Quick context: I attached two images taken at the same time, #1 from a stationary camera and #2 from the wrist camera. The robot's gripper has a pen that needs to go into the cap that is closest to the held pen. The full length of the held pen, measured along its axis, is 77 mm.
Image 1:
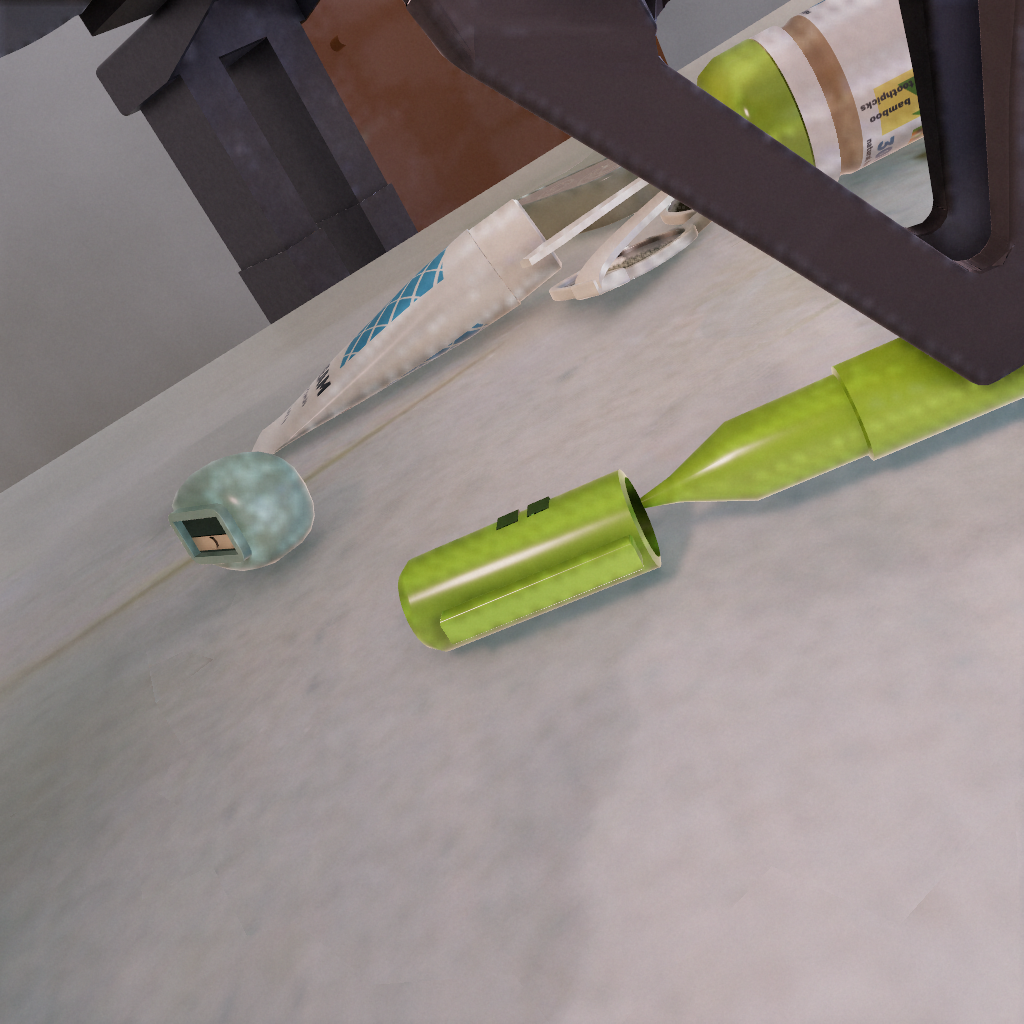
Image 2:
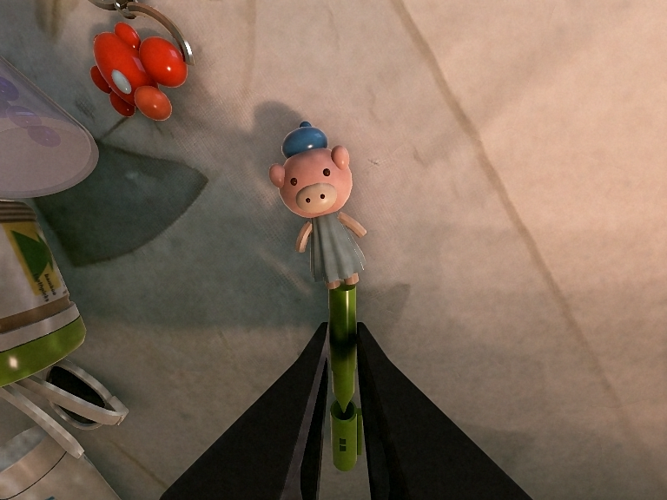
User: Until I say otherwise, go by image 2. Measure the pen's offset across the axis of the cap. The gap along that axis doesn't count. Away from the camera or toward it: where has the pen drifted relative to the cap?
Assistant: Toward it

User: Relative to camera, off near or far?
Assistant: Near
